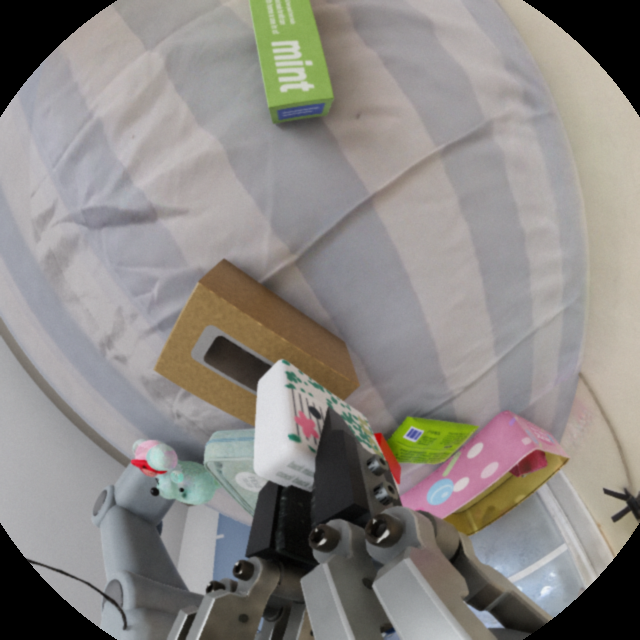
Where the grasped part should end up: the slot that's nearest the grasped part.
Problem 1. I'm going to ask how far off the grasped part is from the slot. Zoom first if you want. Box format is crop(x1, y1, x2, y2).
crop(140, 240, 490, 590)
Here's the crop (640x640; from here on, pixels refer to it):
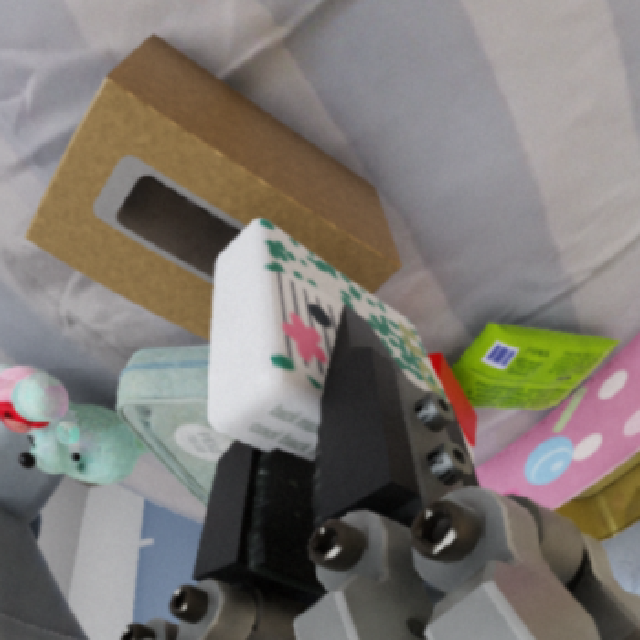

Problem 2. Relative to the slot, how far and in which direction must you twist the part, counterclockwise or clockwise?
Twist it 6° counterclockwise.

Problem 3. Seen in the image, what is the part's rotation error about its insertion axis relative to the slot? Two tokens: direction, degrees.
clockwise 6

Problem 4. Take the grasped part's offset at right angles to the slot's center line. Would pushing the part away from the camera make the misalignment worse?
No

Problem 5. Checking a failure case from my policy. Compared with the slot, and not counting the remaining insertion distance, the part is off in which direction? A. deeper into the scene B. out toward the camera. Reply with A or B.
B

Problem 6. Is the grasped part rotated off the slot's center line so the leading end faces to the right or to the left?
Left

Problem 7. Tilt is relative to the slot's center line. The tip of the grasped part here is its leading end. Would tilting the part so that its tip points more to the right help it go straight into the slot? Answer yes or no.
yes

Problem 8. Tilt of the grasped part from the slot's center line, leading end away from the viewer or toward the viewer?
Away

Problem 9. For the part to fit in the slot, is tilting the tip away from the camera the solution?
No

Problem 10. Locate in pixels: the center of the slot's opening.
(214, 248)

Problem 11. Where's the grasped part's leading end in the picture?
(320, 294)

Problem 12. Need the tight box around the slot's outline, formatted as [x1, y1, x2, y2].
[112, 171, 314, 310]

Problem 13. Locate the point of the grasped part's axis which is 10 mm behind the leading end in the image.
(326, 319)

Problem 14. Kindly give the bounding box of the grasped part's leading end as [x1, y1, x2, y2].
[213, 211, 412, 355]

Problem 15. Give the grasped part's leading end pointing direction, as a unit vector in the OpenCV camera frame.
[-0.16, -0.35, 0.92]

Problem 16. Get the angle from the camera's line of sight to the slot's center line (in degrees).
39°

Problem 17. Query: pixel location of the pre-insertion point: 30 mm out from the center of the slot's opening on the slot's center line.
(202, 322)

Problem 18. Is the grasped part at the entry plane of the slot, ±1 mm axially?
No

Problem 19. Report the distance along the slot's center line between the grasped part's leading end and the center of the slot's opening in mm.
21.5 mm

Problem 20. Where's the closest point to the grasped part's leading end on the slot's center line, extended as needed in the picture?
(206, 298)

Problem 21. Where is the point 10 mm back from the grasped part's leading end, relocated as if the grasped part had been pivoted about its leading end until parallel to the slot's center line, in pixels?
(324, 322)

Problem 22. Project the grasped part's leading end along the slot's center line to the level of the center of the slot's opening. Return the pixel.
(314, 244)
